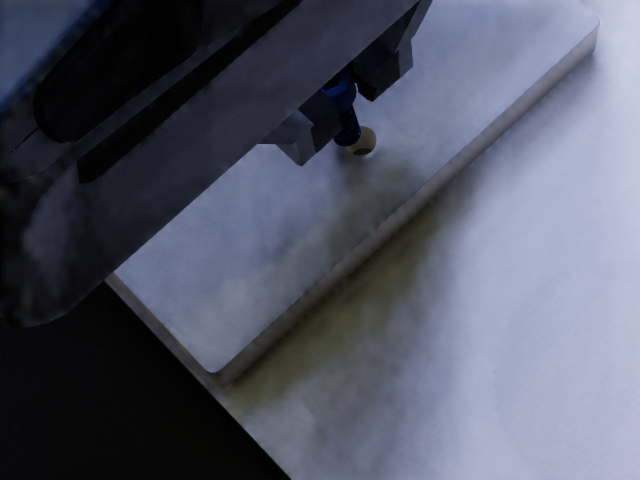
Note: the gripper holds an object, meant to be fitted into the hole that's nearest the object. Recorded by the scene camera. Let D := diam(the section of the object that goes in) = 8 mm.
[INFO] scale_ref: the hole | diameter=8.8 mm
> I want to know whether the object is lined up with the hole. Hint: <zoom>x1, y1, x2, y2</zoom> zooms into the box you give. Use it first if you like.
<zoom>300, 60, 400, 160</zoom>
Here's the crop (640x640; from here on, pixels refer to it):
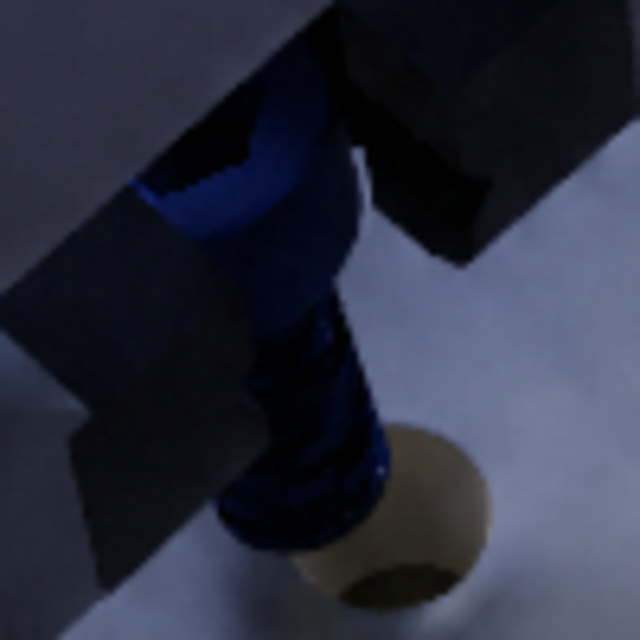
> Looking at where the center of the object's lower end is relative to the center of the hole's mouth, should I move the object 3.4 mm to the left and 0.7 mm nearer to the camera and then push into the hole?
No. That move goes the wrong way. Tilt the object's rear end 5° to the right and 6° nearer to the camera, pivoting on its lower end. Move the object 3.4 mm to the right and 0.7 mm nearer to the camera. Then push it straight in.
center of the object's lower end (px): (301, 479)
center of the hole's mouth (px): (387, 516)
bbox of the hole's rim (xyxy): [286, 426, 488, 607]
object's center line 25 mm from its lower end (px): (191, 158)
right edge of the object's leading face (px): (393, 458)
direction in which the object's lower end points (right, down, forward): [0.20, 0.46, 0.87]
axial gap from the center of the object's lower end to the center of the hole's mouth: 3.6 mm
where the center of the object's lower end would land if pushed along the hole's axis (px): (308, 516)
